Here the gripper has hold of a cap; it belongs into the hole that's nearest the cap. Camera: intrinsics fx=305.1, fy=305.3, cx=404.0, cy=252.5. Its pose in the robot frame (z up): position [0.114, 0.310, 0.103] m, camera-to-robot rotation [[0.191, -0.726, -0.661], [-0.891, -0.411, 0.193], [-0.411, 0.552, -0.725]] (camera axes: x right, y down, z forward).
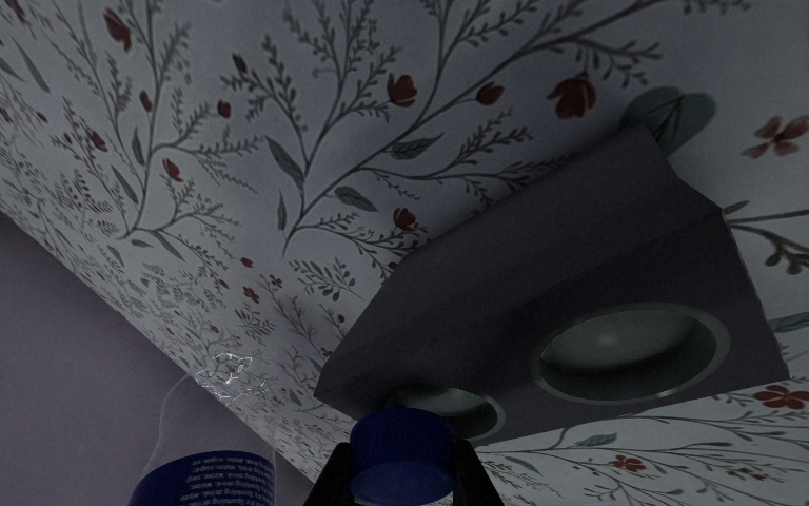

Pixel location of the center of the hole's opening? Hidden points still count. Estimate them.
(439, 415)

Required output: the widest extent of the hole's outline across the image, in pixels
113

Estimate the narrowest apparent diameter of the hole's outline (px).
53

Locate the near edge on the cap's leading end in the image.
(401, 407)

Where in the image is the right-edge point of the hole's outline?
(496, 422)

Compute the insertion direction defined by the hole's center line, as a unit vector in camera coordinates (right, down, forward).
[0.11, -0.61, 0.78]

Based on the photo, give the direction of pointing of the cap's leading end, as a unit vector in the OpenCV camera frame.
[-0.03, -0.53, 0.85]

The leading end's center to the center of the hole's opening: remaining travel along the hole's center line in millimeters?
7 mm

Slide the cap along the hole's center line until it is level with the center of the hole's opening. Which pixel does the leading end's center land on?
(404, 412)

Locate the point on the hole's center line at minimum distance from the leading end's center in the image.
(439, 441)

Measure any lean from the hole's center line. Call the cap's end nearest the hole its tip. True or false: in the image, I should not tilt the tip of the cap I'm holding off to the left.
True

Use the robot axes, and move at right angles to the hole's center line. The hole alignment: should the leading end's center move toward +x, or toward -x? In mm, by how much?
3 mm +x

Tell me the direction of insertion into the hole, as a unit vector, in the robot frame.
[-0.05, 0.30, -0.95]

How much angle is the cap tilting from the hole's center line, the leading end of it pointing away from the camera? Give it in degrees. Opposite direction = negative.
6

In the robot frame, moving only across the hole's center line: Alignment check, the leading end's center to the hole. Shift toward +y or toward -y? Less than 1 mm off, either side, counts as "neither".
-y

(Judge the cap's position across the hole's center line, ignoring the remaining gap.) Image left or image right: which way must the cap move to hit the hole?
Image right

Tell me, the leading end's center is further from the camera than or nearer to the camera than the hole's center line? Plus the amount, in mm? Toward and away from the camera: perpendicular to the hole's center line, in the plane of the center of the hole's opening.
0 mm
